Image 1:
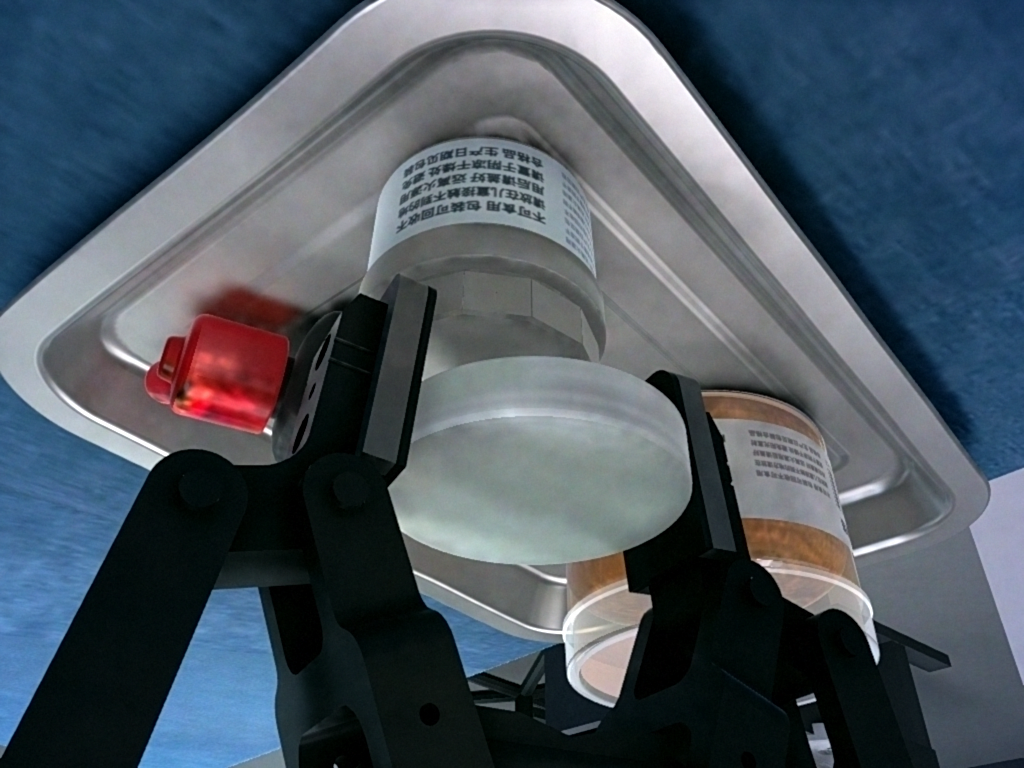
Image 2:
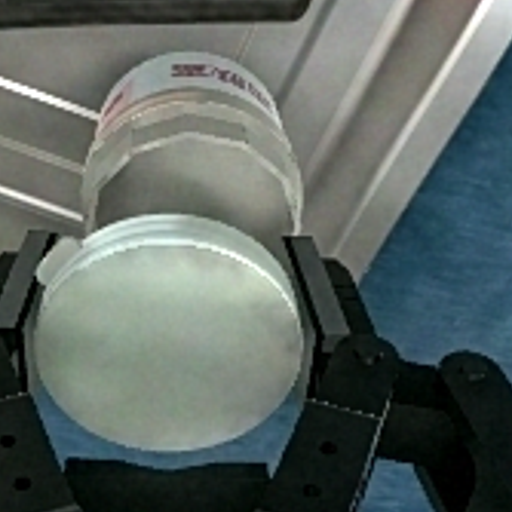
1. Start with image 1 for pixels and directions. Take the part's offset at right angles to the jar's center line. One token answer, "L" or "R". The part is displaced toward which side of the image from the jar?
R
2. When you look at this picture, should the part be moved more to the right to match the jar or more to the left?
left
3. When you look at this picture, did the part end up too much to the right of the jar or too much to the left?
right
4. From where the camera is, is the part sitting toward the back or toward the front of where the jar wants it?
front
